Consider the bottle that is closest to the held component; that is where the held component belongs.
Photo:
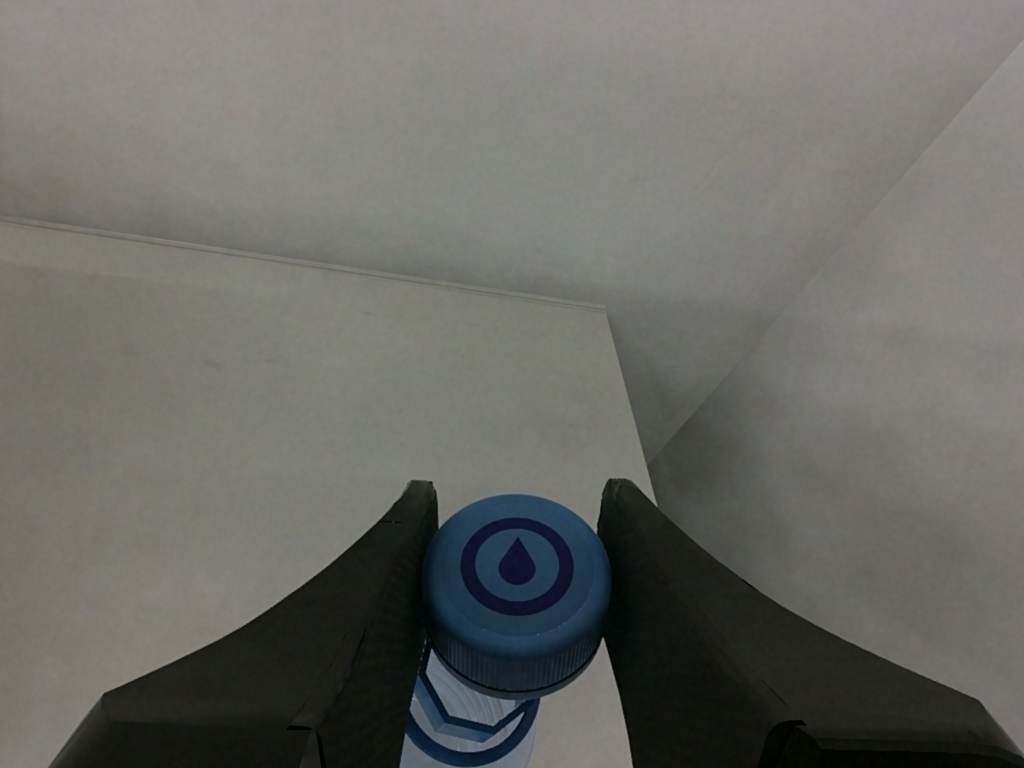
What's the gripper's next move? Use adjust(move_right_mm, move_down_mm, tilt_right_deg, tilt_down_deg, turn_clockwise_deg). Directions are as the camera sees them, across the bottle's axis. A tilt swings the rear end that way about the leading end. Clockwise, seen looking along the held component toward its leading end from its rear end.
adjust(-0.2, 3.3, 14, 11, 0)
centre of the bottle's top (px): (481, 661)
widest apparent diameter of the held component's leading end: 181 px
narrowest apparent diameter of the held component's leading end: 167 px
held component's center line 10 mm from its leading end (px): (516, 574)
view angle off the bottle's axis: 19.5°
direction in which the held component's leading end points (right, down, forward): [-0.02, 0.77, 0.63]
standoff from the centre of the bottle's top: 23 mm
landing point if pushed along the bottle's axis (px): (483, 644)
